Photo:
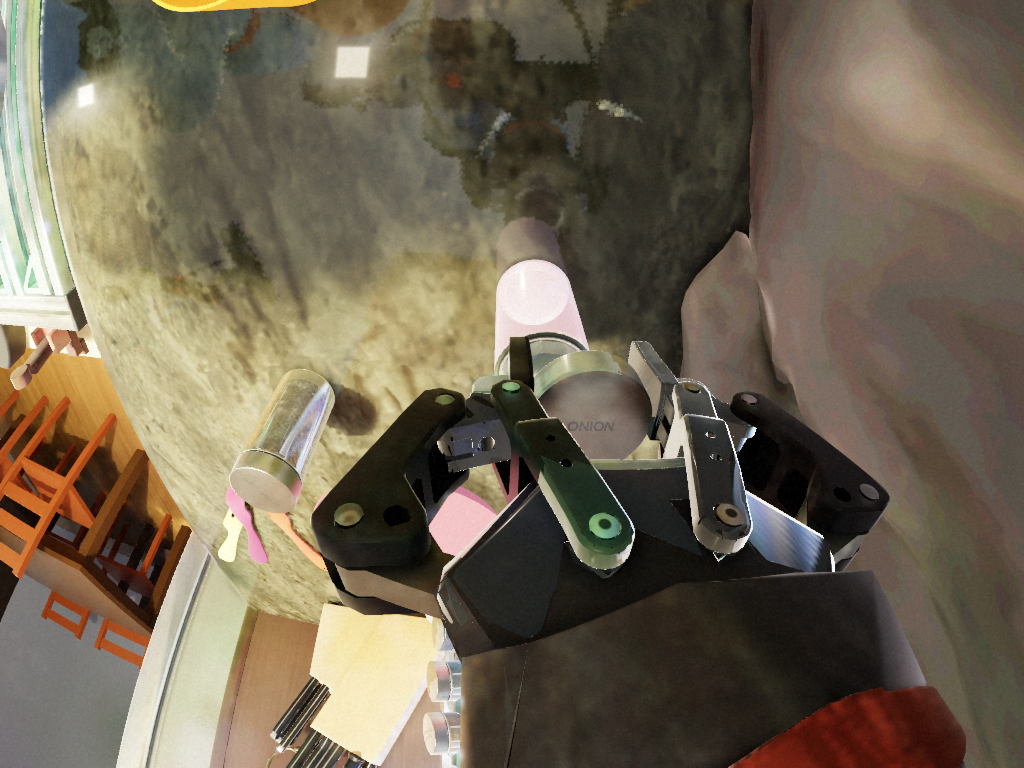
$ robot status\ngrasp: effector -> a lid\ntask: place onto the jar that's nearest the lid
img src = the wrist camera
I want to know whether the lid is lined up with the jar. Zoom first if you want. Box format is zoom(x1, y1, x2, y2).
zoom(450, 200, 720, 470)
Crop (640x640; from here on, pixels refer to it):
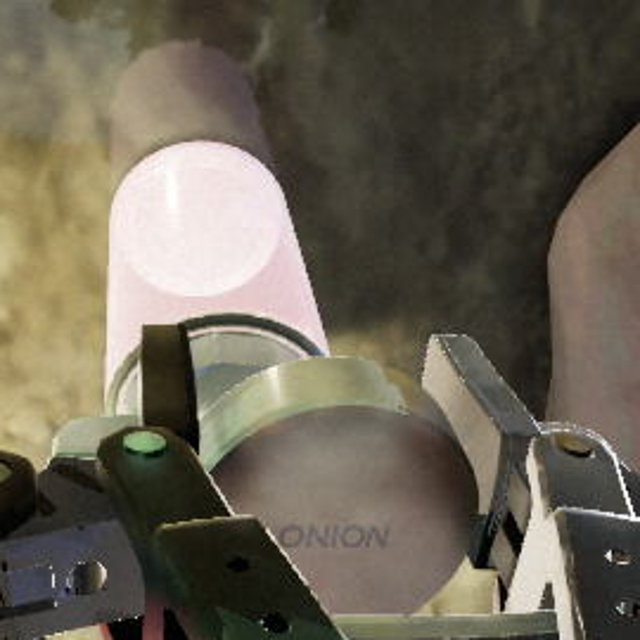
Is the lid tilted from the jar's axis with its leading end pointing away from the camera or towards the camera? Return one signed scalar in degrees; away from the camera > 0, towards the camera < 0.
+6
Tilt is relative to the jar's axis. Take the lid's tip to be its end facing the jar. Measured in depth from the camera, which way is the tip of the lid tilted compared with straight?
Away from the camera
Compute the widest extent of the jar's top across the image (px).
213
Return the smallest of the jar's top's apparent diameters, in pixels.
163
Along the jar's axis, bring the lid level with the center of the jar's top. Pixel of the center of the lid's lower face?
(298,392)
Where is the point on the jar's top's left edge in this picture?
(123,468)
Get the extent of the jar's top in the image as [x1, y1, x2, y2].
[120, 362, 333, 528]
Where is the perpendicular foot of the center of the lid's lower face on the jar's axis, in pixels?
(239,544)
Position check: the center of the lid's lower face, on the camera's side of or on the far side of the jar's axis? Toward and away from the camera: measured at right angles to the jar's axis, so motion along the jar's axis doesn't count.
camera's side
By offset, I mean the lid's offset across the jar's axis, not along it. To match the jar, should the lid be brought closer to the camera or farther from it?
Farther
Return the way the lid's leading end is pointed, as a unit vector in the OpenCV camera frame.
[-0.03, -0.53, 0.85]
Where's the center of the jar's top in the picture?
(228,450)
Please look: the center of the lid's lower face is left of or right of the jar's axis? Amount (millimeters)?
13 mm right
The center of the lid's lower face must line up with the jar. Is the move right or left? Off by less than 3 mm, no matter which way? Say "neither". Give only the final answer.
left
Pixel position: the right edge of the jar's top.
(334,432)
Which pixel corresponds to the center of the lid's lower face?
(318,483)
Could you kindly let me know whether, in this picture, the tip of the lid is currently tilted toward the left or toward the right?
The tip is tilted toward the left.
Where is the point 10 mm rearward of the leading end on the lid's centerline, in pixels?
(330,523)
